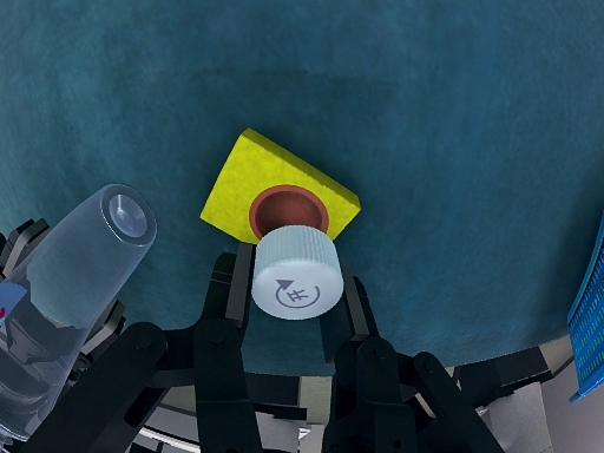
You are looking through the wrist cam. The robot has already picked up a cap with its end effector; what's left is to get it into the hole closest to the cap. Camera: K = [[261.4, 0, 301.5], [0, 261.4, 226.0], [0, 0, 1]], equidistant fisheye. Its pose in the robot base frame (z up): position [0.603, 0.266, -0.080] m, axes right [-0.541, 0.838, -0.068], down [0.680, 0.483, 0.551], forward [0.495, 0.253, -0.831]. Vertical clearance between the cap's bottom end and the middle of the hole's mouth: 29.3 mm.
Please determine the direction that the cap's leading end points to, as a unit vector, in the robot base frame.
[0.05, -0.12, -0.99]
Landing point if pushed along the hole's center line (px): x=300, y=218
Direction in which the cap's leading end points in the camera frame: [-0.06, -0.57, 0.82]
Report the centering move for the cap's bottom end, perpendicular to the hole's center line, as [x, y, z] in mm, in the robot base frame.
[5.1, -4.0, 0.0]
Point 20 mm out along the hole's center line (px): x=282, y=247
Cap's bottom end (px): x=295, y=258
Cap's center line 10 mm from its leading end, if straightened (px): x=292, y=276
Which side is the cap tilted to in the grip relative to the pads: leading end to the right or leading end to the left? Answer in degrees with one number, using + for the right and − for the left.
0
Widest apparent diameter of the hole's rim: 67 px
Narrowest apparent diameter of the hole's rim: 56 px
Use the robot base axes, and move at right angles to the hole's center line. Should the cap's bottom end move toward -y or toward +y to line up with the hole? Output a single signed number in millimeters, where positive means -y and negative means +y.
4
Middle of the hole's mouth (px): x=288, y=221
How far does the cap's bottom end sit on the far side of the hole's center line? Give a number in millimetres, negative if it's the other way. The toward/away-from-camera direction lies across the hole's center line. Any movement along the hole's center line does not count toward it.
-3
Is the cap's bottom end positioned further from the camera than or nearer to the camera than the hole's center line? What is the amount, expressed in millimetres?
Nearer, 3 mm
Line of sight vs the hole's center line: 33 deg
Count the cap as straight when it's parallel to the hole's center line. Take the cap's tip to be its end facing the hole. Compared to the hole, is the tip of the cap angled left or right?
Left.
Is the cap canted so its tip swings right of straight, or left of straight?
Left
